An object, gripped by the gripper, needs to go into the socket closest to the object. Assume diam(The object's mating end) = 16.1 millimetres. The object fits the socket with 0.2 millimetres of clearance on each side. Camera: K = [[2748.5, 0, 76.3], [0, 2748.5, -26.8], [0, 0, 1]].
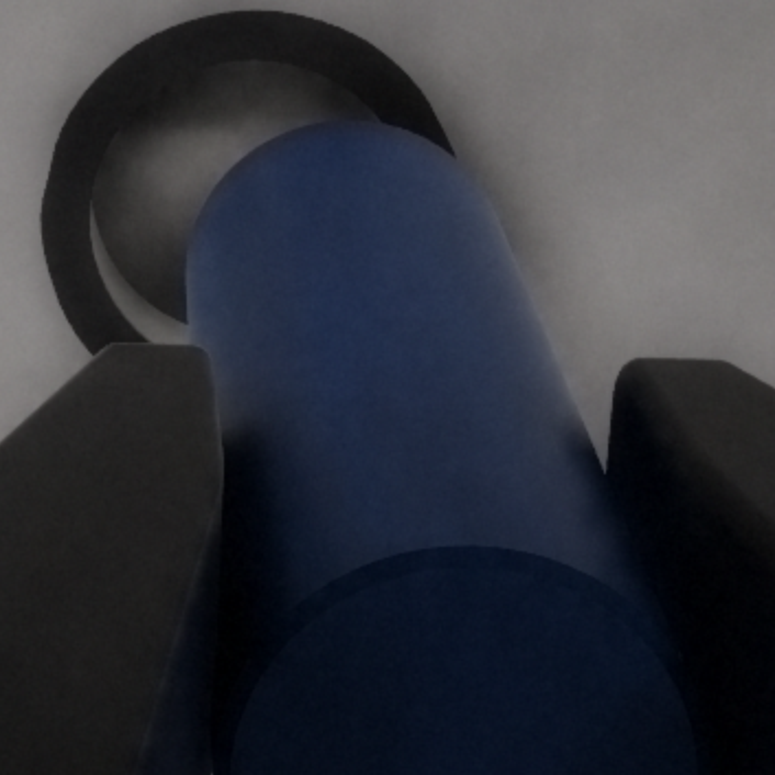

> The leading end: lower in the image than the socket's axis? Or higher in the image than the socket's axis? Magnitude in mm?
1.6 mm lower

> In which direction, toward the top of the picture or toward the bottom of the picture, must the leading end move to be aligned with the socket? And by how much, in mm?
1.6 mm up

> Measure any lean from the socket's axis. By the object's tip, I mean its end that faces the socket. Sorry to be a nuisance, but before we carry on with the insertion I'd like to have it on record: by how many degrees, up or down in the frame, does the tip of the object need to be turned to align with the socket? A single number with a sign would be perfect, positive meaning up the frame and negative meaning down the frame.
-4.7°

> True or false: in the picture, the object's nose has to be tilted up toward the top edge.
False

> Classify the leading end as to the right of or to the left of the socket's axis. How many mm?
4.5 mm right
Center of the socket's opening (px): (251, 220)
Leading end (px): (345, 270)
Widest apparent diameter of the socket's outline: 325 px
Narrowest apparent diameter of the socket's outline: 314 px
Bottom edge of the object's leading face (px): (342, 421)
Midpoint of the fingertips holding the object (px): (379, 481)
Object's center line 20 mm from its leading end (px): (384, 422)
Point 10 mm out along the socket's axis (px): (261, 268)
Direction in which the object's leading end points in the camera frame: [0.01, -0.22, 0.98]

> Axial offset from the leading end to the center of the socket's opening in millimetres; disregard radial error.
Can't tell exactly from nearly end-on: roughly 0 to 13 mm. A look from the side would help.
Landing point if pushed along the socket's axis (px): (339, 251)
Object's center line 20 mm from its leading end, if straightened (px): (381, 386)
